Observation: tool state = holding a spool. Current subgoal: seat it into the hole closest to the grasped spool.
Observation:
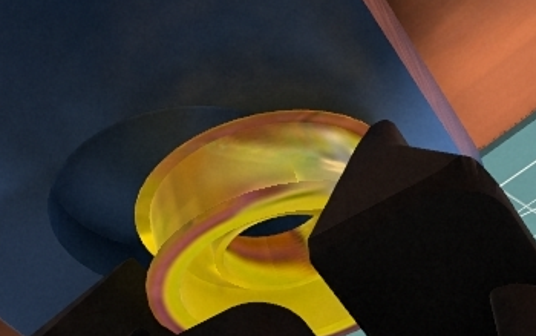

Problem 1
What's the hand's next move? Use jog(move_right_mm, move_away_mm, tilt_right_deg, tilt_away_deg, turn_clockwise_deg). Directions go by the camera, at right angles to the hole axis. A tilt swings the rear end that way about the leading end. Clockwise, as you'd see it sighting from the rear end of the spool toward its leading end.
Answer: jog(-14.9, 2.9, -3, -4, 0)
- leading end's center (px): (269, 201)
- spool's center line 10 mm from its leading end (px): (279, 246)
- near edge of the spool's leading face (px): (261, 112)
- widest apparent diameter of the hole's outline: 277 px
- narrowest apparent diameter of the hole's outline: 181 px
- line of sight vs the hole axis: 49°
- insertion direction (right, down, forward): [-0.09, -0.77, 0.63]
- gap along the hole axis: 4.4 mm
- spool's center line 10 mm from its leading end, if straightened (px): (276, 244)
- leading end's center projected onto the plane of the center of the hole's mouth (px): (266, 183)
